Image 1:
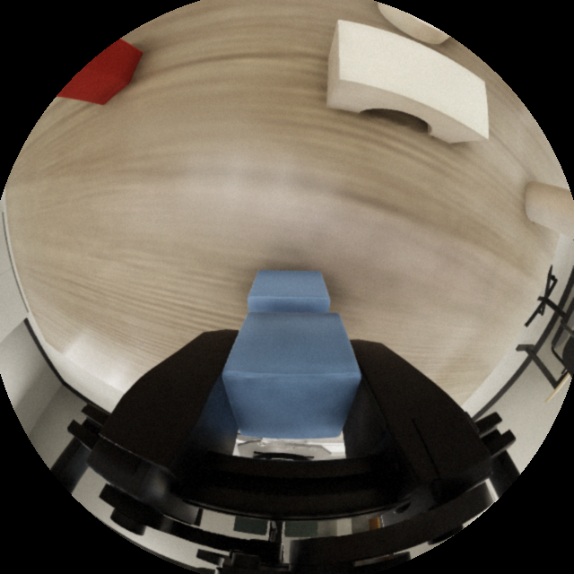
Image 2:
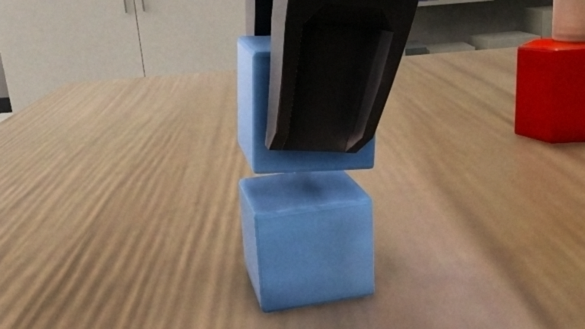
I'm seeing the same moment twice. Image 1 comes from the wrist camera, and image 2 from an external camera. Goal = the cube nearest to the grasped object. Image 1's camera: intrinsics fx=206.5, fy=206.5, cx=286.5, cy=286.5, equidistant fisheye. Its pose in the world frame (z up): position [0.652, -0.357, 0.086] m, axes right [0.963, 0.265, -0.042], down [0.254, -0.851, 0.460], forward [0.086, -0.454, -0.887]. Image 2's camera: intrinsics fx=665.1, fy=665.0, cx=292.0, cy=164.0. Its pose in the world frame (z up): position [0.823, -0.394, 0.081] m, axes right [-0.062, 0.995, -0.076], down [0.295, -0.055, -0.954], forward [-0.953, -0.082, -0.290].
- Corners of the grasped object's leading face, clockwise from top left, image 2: (236, 141), (340, 138), (375, 169), (253, 174)
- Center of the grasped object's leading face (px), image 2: (301, 154)
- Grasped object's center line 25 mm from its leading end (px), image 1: (292, 408)
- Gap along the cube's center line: 9.0 mm

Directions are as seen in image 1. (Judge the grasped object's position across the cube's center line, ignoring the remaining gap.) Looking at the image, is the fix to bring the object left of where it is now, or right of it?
The fix is to bring it left.

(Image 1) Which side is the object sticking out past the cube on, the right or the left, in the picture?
right
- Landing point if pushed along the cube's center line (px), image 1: (293, 331)
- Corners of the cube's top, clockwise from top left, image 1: (245, 297), (331, 299), (322, 358), (252, 356)
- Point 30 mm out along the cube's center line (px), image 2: (292, 69)
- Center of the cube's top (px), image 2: (301, 186)
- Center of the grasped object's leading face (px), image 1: (293, 348)

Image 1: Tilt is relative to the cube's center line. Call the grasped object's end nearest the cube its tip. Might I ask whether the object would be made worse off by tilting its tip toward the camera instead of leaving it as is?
No

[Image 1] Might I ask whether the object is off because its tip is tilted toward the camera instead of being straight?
No
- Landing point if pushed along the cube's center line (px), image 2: (304, 188)
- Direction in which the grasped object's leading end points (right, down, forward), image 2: [-0.02, 0.96, 0.28]
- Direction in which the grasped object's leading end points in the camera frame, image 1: [0.03, -0.38, 0.93]
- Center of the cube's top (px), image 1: (287, 331)

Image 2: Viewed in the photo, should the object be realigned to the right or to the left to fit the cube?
Left

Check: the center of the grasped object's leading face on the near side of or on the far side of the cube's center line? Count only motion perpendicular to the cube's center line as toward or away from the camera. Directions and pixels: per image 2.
Near side

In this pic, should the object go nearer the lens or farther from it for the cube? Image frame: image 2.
Farther
